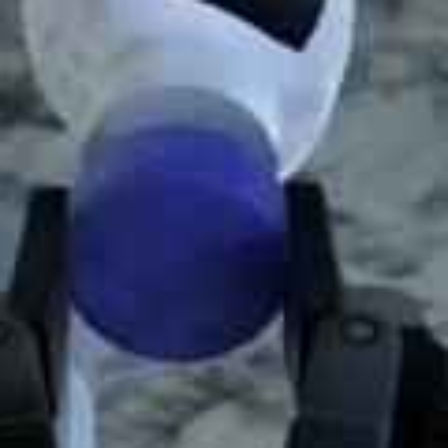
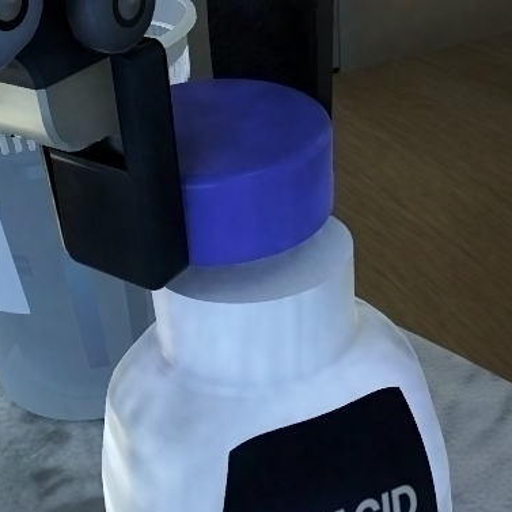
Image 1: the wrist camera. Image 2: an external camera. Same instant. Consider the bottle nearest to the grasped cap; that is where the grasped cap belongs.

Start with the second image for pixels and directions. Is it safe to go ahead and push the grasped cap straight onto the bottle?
No. Swing the grasped cap's rear end 3 deg left and 4 deg farther from the camera, pivoting on its leading end. Move the grasped cap 0.0048 m right and 0.0038 m closer to the camera. Then push it straight on.
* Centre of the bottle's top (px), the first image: [179, 171]
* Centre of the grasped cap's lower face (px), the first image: [179, 223]
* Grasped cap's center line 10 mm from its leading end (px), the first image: [178, 256]
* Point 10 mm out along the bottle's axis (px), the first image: [176, 205]
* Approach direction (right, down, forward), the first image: [0.01, -0.59, 0.80]
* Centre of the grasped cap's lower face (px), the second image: [214, 203]
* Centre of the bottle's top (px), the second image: [247, 245]
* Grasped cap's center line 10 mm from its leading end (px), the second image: [210, 151]
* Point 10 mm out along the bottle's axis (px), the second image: [241, 193]
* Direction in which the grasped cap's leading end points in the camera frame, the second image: [0.12, 0.80, 0.59]
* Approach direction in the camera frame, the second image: [0.17, 0.83, 0.52]
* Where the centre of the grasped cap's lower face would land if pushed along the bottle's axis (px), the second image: [218, 238]
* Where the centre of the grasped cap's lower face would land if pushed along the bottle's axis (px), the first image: [180, 199]
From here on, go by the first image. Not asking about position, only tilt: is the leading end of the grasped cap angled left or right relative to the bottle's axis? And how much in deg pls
1 deg left
